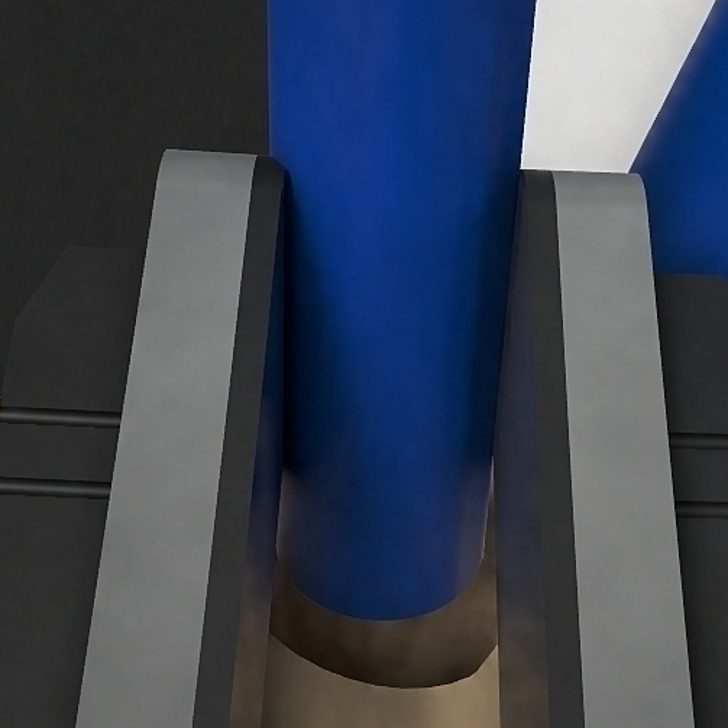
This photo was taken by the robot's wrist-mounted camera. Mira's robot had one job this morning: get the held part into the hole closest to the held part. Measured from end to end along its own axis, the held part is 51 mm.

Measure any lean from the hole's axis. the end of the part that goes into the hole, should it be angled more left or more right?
left
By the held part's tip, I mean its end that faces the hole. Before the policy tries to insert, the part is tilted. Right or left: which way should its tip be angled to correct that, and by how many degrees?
Left, 12 degrees
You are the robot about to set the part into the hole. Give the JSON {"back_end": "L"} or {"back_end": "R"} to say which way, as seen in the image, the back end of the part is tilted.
{"back_end": "L"}
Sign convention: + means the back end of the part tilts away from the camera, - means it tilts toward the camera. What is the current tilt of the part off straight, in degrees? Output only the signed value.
-6
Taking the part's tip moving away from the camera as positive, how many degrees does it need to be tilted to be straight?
-6°
